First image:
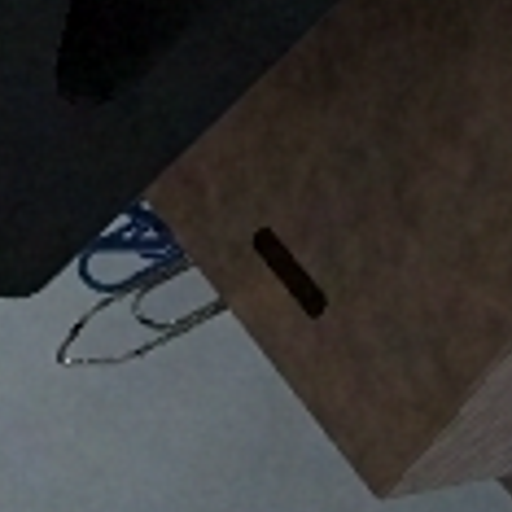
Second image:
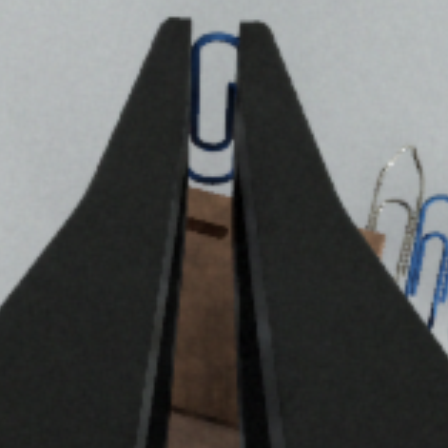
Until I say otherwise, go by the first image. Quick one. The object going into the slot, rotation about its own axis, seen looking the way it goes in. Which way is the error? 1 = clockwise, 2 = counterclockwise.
2
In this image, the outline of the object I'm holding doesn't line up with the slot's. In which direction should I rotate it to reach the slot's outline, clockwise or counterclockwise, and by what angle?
Clockwise, 14°.
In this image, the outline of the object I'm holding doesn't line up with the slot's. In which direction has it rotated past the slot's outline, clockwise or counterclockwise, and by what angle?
Counterclockwise, 14°.
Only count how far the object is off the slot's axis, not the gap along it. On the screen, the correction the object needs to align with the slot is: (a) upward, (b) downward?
(b) downward
